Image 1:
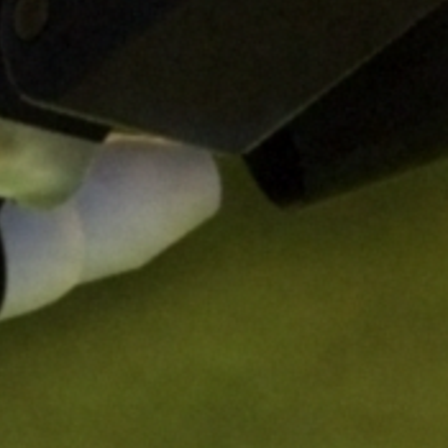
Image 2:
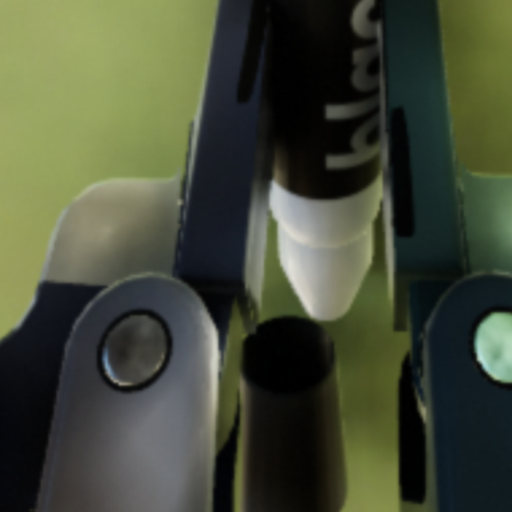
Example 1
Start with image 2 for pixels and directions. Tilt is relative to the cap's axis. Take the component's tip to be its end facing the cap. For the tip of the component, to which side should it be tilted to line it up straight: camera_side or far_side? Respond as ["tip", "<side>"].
["tip", "camera_side"]
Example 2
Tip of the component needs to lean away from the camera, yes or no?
No
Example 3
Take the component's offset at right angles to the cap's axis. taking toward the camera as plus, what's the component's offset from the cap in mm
-5 mm
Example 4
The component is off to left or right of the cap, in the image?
Right
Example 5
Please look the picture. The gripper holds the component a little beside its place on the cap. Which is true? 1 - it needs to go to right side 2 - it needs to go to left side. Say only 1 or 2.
2
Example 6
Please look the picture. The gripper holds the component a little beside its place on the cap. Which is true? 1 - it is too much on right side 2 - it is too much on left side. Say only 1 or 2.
1
